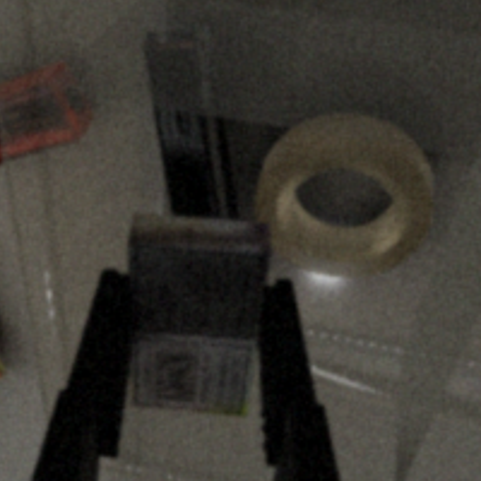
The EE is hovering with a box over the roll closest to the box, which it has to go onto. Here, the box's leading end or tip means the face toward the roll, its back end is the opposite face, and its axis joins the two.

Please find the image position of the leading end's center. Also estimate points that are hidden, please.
(196, 306)

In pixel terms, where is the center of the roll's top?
(340, 214)

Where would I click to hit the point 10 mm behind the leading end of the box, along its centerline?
(193, 337)

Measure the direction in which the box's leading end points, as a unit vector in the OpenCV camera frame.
[0.07, -0.64, 0.77]

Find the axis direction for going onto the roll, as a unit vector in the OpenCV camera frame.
[0.22, -0.67, 0.71]

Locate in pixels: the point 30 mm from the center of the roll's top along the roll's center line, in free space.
(331, 291)

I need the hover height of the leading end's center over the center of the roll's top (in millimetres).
42

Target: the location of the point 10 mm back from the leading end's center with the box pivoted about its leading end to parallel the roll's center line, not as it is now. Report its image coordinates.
(186, 338)

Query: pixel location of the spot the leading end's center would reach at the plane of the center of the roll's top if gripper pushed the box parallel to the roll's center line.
(229, 200)

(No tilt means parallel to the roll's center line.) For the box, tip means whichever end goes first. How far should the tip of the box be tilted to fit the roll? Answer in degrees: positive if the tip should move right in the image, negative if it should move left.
+9°

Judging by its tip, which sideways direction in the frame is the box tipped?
Left

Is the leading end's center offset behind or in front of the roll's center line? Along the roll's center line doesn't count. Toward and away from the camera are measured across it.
behind

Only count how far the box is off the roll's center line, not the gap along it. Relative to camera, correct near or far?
Near

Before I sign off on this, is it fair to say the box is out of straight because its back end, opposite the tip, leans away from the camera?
No

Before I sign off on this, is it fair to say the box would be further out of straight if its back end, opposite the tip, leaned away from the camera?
No
